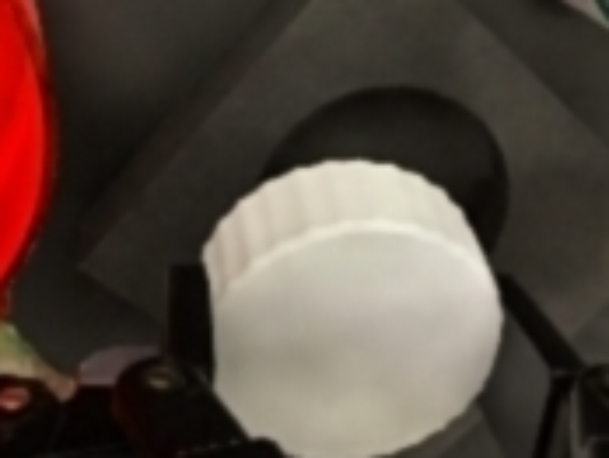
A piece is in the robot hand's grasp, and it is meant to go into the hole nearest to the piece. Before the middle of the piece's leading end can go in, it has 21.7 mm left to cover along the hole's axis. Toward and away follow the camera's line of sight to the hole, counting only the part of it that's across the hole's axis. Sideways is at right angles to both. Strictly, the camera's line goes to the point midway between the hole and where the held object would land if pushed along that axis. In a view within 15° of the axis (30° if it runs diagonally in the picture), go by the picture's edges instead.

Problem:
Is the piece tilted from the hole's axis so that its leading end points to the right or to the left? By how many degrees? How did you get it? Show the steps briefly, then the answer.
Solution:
Leading end at (338,288)
10 mm back along its center line: (347,321)
If it were straight, that would be at (349,319)
The difference has a component of 2.3 px to the left
At about 5.9 px/mm, that's 2.3 / 5.9 = 0.4 mm
Its back end leans asin(0.4 / 10) = 2° that way, so its leading end points to the right
Final answer: right, 2 degrees
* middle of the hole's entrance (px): (384,210)
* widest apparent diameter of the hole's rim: 263 px
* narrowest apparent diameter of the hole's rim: 227 px
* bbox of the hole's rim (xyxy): [252, 86, 509, 320]
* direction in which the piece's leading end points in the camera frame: [-0.03, -0.54, 0.84]
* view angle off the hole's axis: 31 degrees
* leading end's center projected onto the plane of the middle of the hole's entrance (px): (319,229)
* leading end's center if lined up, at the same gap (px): (411,267)
